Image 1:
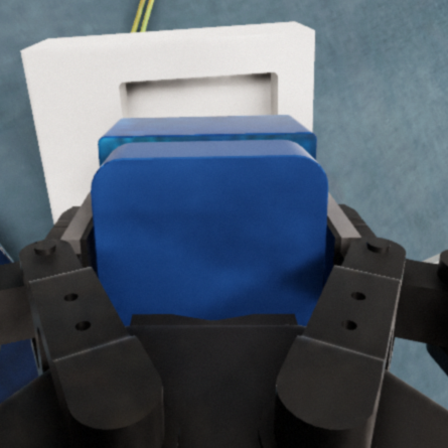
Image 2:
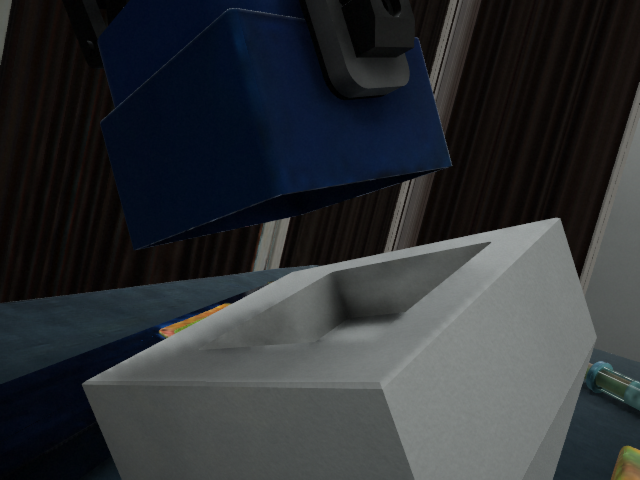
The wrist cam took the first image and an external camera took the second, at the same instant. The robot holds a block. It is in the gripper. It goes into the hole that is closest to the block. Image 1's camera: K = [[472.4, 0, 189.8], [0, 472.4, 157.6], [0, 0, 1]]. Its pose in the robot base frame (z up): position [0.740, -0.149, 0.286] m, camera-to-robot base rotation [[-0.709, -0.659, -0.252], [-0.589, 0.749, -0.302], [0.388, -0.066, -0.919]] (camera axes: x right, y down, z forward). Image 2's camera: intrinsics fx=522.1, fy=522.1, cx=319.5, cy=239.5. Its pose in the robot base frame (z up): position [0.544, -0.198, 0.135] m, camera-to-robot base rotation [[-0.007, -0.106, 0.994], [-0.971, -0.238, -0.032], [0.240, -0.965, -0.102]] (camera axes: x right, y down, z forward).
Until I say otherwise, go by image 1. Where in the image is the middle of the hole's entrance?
(202, 152)
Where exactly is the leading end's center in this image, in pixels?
(206, 200)
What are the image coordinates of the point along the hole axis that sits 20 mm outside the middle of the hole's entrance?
(203, 170)
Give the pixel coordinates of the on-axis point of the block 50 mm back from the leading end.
(209, 260)
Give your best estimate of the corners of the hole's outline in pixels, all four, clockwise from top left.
(118, 82), (278, 71), (278, 214), (135, 223)
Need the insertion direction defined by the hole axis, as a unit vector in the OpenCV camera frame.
[0.00, -0.36, 0.93]
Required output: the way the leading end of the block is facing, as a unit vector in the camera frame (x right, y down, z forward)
[0.02, -0.23, 0.97]
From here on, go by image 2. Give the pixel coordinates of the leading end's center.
(292, 208)
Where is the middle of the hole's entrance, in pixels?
(346, 294)
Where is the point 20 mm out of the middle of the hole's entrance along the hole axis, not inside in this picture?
(322, 228)
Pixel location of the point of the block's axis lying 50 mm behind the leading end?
(244, 24)
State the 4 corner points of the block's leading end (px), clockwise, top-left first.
(130, 251), (279, 194), (455, 165), (299, 215)
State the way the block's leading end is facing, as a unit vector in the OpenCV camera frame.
[0.26, 0.97, 0.00]
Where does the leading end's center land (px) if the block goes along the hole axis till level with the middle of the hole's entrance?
(328, 306)
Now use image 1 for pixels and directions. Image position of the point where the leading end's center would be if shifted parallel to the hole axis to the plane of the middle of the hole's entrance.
(204, 171)
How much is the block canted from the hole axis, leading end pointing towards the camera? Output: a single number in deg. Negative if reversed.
-7
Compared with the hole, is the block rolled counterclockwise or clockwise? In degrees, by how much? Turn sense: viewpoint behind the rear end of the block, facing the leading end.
Clockwise, 2°
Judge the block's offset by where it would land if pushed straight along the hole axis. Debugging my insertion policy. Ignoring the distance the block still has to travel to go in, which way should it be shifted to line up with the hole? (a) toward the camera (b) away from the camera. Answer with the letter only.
a
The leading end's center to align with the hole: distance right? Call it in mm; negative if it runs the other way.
-0.3
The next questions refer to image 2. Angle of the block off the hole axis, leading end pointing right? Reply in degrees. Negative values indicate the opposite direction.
-5
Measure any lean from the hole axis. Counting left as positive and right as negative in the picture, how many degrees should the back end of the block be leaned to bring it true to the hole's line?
5°
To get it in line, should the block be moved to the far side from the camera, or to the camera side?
To the far side from the camera, 6.5 mm.
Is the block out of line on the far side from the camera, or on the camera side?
On the camera side, 6.5 mm.
